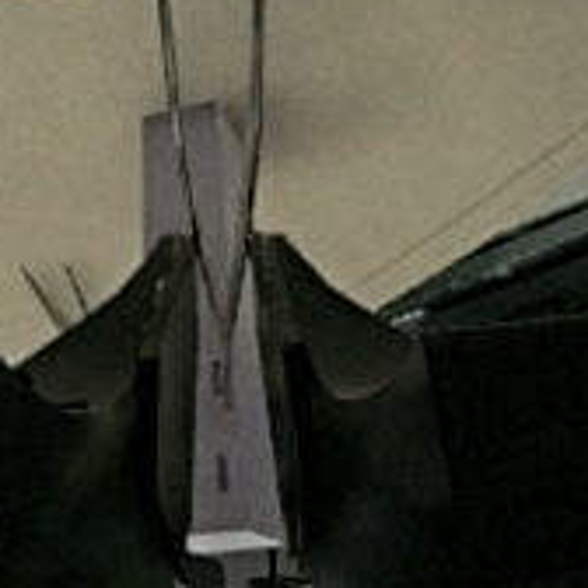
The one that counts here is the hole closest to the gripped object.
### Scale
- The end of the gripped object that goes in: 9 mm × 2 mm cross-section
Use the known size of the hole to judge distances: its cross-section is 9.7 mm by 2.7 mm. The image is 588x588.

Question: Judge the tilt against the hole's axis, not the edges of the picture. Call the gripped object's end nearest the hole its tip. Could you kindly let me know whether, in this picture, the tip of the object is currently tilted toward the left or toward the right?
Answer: The tip is tilted toward the left.

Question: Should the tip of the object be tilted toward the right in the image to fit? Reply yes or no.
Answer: yes

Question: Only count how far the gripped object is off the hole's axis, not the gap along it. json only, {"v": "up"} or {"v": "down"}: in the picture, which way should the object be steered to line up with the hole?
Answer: {"v": "up"}

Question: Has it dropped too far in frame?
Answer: Yes

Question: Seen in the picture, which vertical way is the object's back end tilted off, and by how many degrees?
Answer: Up, 10°

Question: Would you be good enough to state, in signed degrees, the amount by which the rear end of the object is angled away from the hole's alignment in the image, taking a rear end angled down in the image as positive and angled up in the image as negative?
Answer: -10°

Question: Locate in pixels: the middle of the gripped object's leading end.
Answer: (228, 402)

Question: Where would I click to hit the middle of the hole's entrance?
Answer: (216, 379)

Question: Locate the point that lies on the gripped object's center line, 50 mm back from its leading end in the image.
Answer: (222, 283)

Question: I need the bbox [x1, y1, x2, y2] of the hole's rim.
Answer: [209, 359, 223, 398]

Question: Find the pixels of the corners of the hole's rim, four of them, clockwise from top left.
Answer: (209, 361), (220, 359), (223, 397), (212, 398)

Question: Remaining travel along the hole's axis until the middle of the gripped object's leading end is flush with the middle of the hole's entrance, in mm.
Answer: 1 mm

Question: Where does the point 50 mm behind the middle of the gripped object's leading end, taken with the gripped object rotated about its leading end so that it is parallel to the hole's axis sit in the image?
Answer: (150, 330)

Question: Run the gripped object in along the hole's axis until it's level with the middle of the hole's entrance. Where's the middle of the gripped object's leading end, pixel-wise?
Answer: (230, 403)

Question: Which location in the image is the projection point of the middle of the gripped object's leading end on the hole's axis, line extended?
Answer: (214, 377)
